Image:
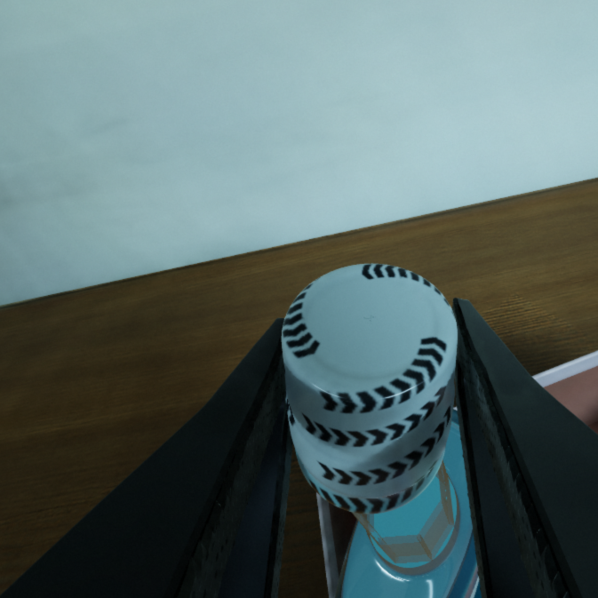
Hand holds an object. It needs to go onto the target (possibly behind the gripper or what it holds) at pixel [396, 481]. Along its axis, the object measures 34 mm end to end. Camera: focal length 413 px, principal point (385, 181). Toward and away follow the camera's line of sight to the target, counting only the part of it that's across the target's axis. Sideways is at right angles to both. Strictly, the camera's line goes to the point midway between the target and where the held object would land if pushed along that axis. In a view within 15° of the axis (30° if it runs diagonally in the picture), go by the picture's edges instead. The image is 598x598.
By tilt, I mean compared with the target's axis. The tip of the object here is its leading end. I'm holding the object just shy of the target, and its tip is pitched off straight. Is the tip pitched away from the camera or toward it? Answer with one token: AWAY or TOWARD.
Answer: TOWARD
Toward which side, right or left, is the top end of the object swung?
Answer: right
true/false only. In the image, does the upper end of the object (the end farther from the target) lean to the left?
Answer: false
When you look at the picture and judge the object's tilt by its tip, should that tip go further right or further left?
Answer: The tip should go further right.
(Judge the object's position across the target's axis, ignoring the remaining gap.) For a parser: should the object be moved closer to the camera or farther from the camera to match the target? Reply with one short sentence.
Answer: It should be moved closer to the camera.
